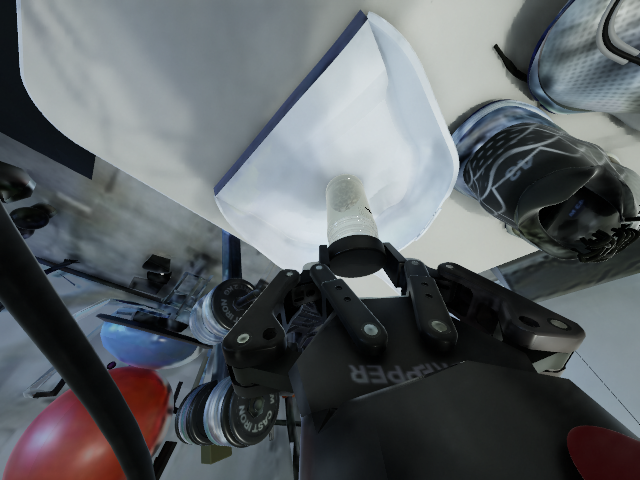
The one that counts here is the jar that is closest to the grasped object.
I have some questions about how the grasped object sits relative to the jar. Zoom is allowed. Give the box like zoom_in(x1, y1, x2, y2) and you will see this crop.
zoom_in(290, 190, 390, 290)
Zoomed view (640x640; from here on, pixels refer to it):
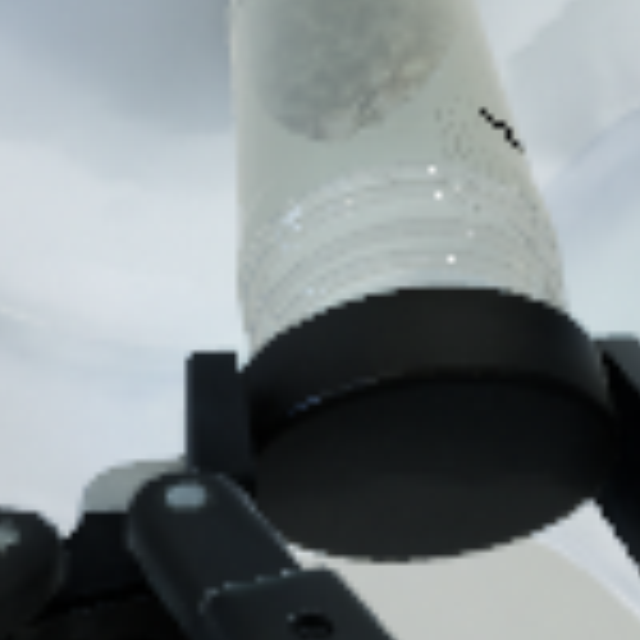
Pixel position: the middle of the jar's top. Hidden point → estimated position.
[412, 371]
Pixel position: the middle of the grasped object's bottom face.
[412, 397]
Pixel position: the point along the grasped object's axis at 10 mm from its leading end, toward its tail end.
[422, 461]
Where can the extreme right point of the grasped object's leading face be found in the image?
[601, 368]
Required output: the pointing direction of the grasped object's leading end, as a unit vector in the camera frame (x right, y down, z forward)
[-0.03, -0.80, 0.60]
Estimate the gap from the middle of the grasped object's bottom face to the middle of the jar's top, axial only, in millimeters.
5.5 mm
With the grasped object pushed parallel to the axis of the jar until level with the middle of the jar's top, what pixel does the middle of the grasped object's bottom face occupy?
[407, 368]
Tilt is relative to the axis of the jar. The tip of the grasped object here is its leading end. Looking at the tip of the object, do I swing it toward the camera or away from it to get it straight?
Away
